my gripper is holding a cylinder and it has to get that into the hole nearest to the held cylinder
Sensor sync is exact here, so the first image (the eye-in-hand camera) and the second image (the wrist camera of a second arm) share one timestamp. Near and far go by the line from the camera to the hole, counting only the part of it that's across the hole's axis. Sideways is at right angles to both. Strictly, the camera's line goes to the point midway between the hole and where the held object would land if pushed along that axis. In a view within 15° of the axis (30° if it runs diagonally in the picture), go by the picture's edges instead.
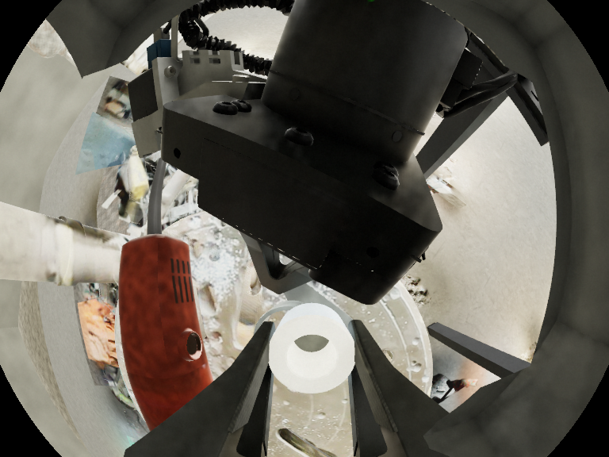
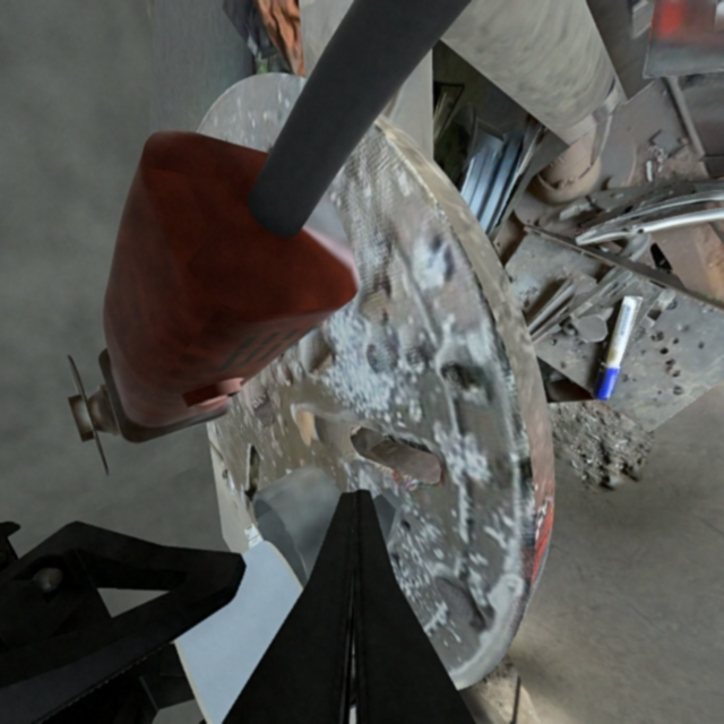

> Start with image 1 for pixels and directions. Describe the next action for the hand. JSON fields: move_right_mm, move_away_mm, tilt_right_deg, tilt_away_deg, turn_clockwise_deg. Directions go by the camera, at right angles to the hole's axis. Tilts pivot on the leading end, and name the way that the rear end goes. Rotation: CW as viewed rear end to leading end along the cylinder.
{"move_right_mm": -9.9, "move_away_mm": 8.4, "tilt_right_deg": -3, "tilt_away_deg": 1, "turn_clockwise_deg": 0}
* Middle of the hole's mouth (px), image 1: (288, 341)
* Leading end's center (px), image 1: (311, 334)
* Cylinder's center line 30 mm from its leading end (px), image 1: (311, 355)
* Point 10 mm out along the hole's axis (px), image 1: (285, 347)
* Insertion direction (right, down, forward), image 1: [0.08, 0.17, 0.98]
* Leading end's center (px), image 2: (289, 582)
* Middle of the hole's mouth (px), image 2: (277, 544)
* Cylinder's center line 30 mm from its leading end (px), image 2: (199, 665)
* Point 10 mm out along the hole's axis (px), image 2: (251, 563)
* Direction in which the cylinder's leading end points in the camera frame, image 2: [0.70, -0.32, 0.64]
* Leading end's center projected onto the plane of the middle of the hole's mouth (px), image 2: (293, 579)
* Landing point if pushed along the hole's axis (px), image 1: (311, 333)

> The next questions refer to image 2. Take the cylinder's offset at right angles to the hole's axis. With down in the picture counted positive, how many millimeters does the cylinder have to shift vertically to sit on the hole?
-13 mm

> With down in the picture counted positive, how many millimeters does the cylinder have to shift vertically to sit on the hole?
-13 mm
